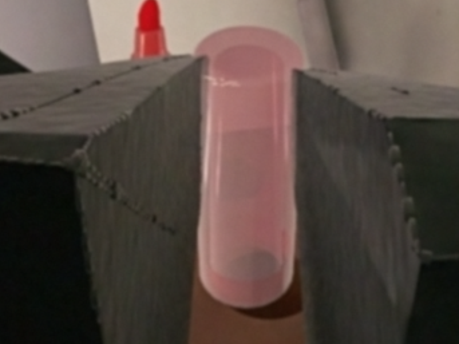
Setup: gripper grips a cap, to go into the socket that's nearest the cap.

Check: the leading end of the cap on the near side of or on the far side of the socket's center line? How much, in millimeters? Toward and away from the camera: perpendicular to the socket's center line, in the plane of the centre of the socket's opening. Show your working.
Leading end at (246, 271), socket at (268, 283)
Gap along the axis ≈ 2.6 mm
Pushed straight in, it lands at (245, 284)
Its miss has a component of 0.9 px to the near side
Scale that way ≈ 4.5 px/mm
Offset = 0.9 / 4.5 = 0.2 mm
=> 0.2 mm to the near side

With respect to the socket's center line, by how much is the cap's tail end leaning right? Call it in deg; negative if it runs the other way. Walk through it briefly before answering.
Leading end at (246, 271)
30 mm back along its center line: (247, 113)
If it were straight, that would be at (249, 96)
The difference has a component of 0.8 px left
At about 8.14 px/mm, that's 0.8 / 8.14 = 0.1 mm
Its tail end leans asin(0.1 / 30) = 0° that way
=> 0

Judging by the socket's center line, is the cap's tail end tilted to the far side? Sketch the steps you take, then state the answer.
Leading end at (246, 271)
30 mm back along its center line: (247, 113)
If it were straight, that would be at (249, 96)
The difference has a component of 15.2 px to the near side
At about 3.9 px/mm, that's 15.2 / 3.9 = 3.9 mm
Its tail end leans asin(3.9 / 30) = 7° that way, so its leading end points to the far side
=> no
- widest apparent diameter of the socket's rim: 100 px
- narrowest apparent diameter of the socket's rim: 68 px
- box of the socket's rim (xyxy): [218, 251, 317, 319]
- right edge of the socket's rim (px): (318, 284)
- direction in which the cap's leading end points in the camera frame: [-0.03, 0.88, 0.48]
